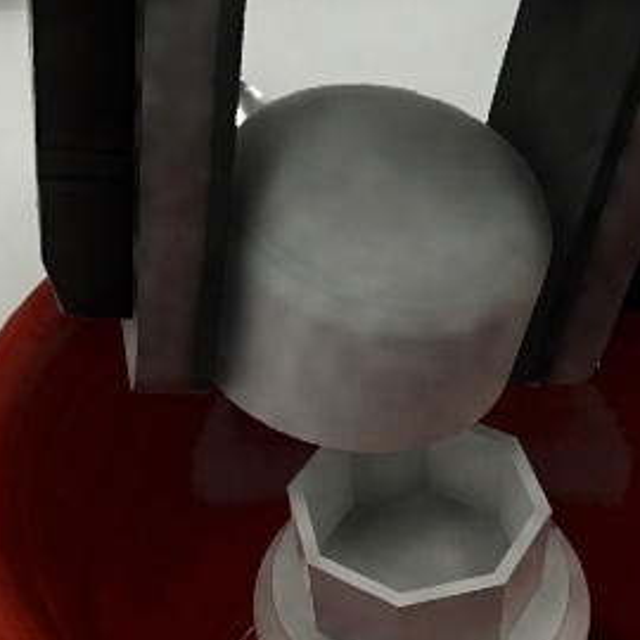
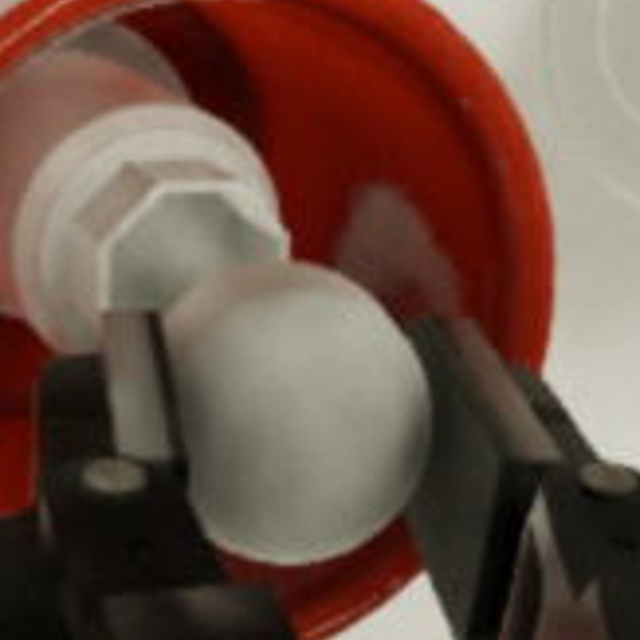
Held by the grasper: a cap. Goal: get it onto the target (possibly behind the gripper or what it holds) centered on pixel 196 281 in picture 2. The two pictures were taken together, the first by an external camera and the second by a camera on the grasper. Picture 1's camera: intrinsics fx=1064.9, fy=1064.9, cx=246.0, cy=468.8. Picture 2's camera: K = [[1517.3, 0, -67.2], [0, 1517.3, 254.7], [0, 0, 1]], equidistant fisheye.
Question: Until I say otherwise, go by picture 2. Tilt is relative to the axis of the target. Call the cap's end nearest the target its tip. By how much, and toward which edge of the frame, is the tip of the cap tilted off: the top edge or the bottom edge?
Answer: 9° toward the bottom edge
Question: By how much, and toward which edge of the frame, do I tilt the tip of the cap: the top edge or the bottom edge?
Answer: 9° toward the top edge
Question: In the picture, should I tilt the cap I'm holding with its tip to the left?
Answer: Yes
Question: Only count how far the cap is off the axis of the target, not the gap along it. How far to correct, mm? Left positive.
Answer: 3 mm
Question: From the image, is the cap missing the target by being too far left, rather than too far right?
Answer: No
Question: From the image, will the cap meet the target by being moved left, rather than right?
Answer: Yes
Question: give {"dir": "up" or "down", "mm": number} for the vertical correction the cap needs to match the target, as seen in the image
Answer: {"dir": "up", "mm": 9}
